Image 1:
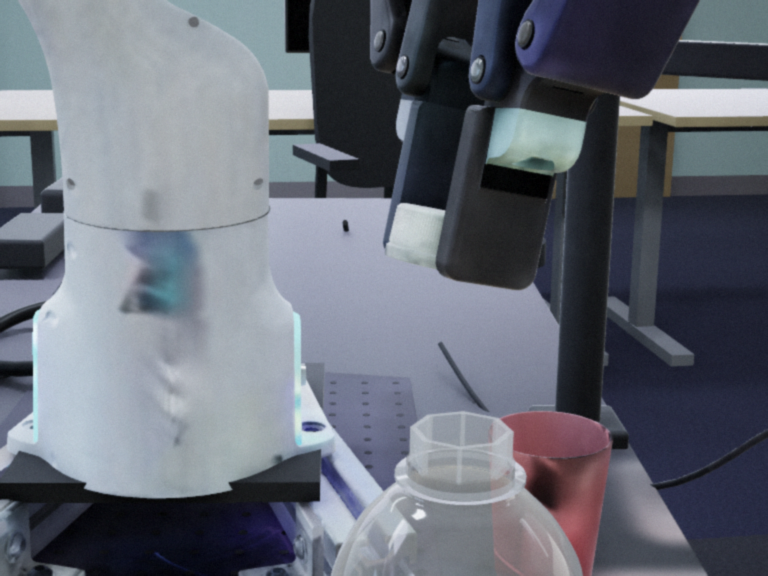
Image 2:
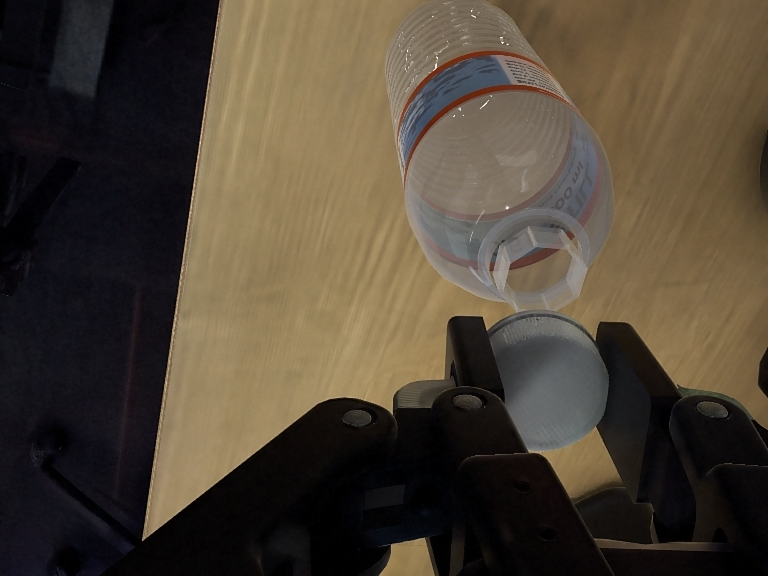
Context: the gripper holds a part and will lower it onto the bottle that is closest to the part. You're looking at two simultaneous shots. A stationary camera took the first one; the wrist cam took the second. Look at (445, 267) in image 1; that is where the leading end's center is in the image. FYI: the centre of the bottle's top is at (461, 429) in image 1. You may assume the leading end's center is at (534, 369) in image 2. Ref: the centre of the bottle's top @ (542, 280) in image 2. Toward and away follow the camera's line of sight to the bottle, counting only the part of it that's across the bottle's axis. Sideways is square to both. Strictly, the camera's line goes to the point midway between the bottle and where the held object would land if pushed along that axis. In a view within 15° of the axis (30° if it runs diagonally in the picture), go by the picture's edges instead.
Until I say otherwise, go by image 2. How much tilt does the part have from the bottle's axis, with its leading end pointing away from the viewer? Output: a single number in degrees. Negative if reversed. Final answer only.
14.2
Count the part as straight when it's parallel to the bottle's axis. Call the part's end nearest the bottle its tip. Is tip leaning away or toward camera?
away
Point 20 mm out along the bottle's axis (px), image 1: (464, 346)
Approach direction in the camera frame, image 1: [-0.01, 0.97, 0.26]
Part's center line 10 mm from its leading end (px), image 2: (542, 390)
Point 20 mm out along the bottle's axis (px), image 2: (561, 325)
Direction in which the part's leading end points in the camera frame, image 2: [0.02, -0.34, 0.94]
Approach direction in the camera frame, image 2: [-0.05, -0.55, 0.83]
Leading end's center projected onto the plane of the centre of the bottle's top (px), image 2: (504, 281)
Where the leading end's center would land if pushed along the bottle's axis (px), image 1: (441, 415)
